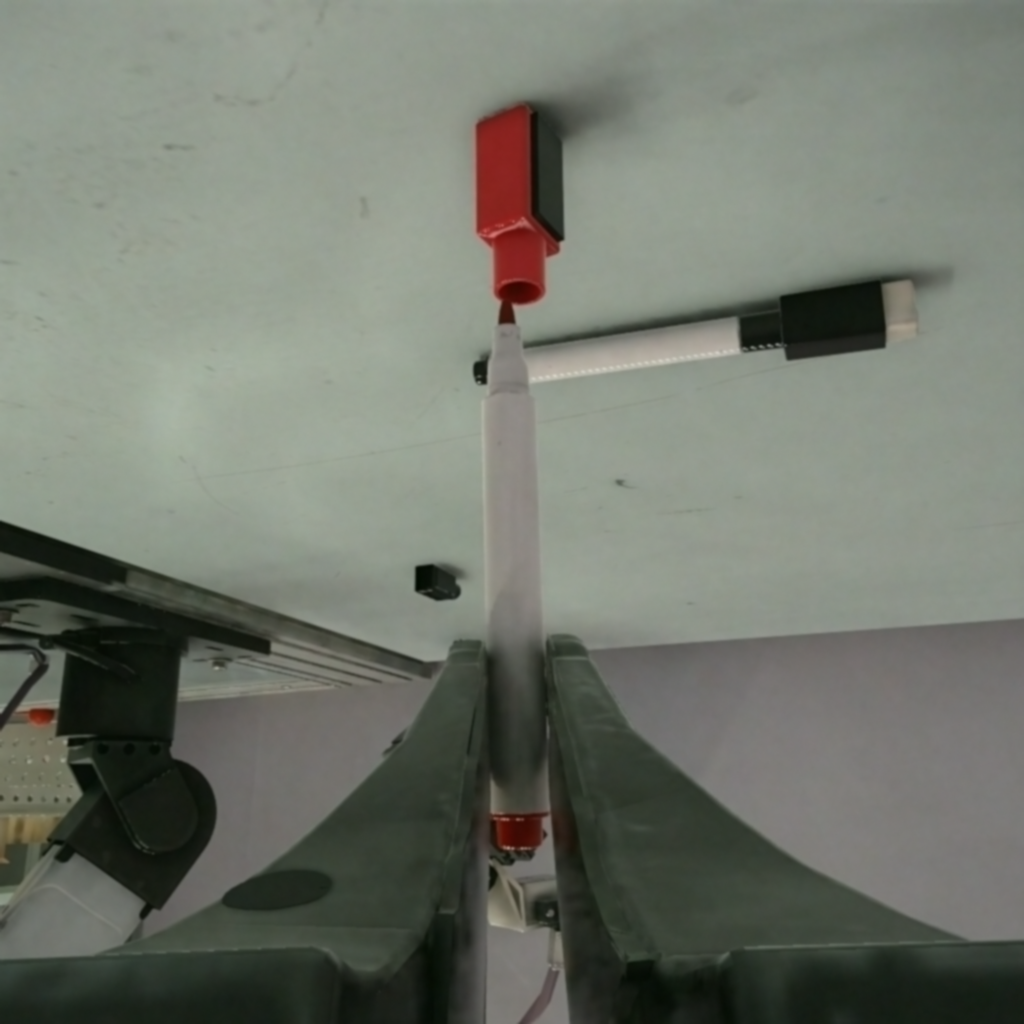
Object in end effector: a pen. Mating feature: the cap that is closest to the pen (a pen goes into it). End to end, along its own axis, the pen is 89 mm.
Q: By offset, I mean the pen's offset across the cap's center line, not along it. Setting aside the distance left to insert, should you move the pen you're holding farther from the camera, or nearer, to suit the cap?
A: Farther

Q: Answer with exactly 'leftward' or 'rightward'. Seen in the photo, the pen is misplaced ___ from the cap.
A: leftward

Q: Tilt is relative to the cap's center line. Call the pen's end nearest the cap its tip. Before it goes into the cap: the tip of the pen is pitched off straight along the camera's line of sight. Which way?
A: Toward the lens
